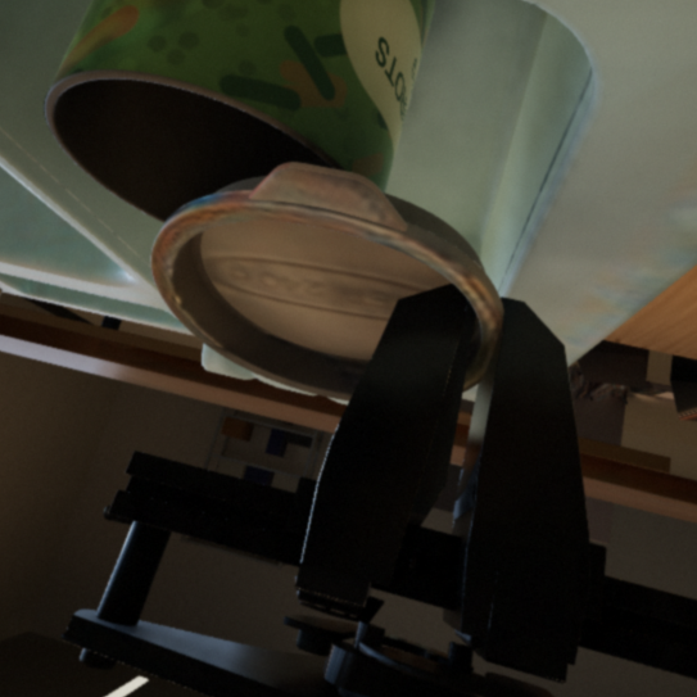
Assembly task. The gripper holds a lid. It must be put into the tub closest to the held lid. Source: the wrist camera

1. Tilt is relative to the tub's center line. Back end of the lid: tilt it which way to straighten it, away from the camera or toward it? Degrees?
Away from the camera, 15°
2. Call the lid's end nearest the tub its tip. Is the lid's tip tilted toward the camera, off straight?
No.
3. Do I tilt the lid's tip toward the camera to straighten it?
Yes.
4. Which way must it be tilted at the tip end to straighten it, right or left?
left
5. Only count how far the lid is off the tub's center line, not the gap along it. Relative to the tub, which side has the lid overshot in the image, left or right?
Right
